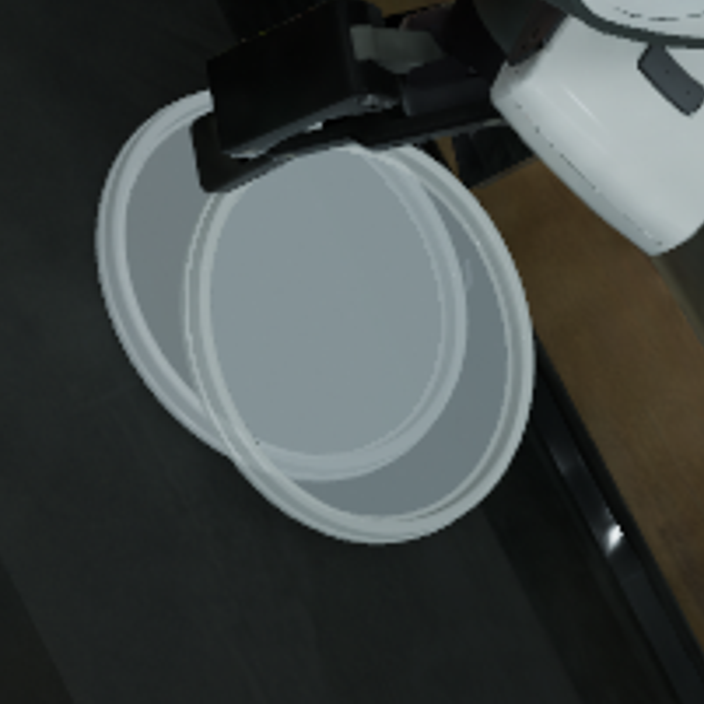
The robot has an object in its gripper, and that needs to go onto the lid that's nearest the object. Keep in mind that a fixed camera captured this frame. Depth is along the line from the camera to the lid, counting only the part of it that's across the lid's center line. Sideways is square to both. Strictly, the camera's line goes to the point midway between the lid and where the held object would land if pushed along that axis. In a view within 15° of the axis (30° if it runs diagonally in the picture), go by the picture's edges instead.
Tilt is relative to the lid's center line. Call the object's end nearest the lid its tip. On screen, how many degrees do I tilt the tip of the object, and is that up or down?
9°, down
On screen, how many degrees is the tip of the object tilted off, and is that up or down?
9°, up
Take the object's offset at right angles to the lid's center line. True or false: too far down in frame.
True
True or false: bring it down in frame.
False
